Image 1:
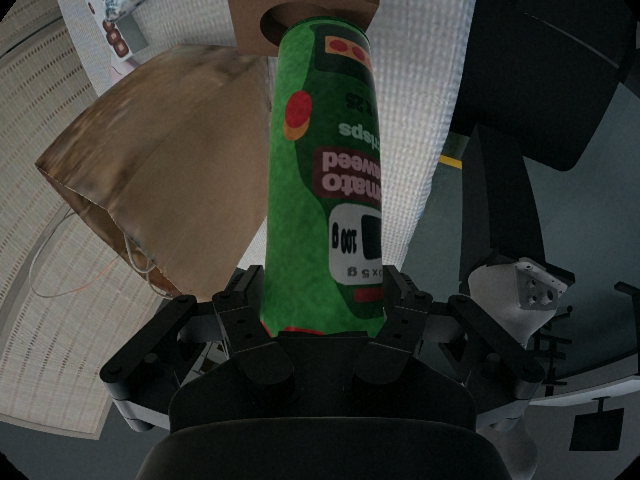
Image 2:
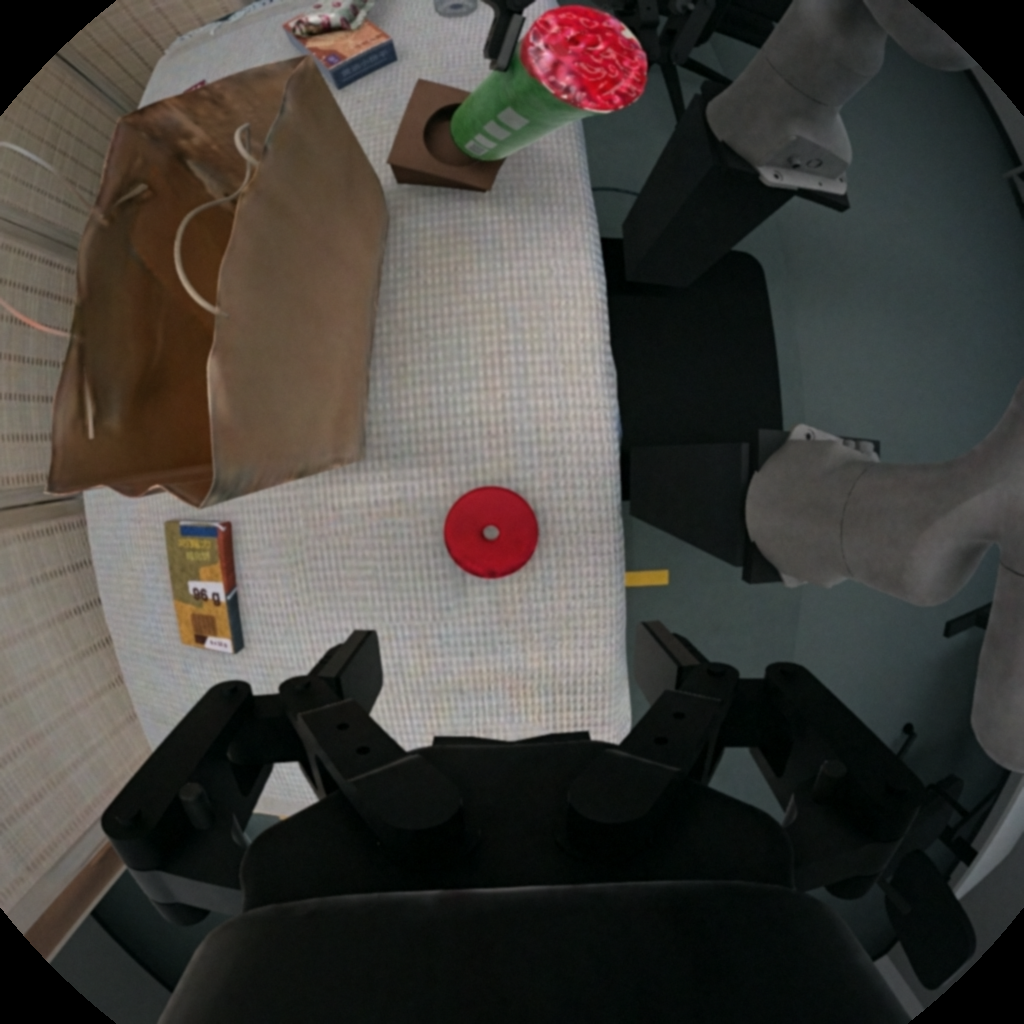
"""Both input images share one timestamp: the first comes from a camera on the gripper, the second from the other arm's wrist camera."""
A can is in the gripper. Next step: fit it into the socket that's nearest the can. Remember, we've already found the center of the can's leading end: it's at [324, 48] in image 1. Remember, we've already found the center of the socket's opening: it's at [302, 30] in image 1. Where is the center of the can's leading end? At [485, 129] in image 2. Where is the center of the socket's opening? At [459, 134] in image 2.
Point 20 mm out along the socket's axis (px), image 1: [298, 47]
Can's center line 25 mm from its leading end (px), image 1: [324, 70]
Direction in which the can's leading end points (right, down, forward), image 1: [0.01, -0.99, 0.11]
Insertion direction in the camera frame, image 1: [0.13, -0.99, -0.05]
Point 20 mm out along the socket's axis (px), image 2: [461, 132]
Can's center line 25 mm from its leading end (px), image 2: [493, 123]
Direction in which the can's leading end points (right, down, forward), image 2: [-0.31, -0.55, 0.78]
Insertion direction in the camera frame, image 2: [-0.17, -0.67, 0.72]
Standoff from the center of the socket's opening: 23.4 mm
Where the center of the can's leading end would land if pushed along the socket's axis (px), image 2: [482, 132]
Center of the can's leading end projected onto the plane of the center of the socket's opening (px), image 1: [328, 27]
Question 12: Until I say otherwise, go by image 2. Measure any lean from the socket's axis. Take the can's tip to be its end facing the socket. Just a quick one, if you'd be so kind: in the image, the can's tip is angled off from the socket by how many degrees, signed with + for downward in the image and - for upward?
+7°
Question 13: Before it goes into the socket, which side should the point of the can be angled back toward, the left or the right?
It should be angled back toward the right.
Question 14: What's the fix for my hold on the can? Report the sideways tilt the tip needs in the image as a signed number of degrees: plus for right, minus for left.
8°
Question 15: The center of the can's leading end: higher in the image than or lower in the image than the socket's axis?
Higher
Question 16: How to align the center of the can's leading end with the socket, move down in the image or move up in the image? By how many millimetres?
2.1 mm down
